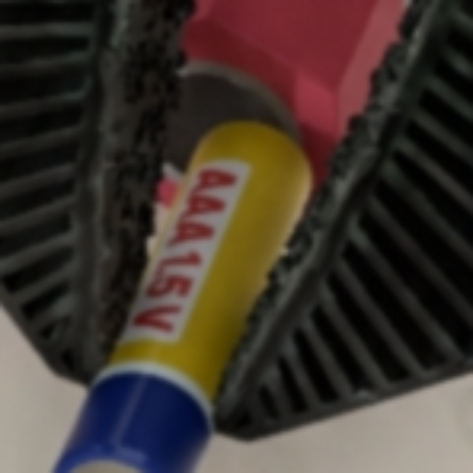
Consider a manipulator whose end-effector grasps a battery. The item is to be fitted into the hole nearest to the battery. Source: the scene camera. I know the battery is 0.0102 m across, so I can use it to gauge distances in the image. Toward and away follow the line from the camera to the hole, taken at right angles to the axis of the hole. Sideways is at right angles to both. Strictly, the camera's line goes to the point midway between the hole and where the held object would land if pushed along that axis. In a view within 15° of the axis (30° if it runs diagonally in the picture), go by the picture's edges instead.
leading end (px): (255, 164)
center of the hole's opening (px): (215, 132)
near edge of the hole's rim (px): (238, 82)
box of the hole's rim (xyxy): [144, 73, 285, 188]
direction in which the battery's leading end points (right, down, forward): [0.14, -0.61, 0.78]
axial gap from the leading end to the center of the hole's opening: 2.4 mm
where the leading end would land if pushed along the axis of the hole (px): (263, 147)
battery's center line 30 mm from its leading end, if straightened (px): (145, 399)
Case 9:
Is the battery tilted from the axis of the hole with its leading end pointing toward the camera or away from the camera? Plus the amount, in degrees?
away, 4.0 degrees
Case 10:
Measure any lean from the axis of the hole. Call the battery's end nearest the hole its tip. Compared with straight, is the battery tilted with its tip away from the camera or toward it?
It's tilted with its tip away from the camera.
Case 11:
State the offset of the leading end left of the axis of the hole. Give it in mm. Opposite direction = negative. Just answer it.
-4.3
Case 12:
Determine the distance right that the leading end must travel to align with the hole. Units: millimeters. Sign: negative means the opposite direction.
-4.3
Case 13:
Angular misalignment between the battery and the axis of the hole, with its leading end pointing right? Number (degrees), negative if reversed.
-1.4
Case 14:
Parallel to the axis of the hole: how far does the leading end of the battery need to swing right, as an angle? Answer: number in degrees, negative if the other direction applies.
1.4
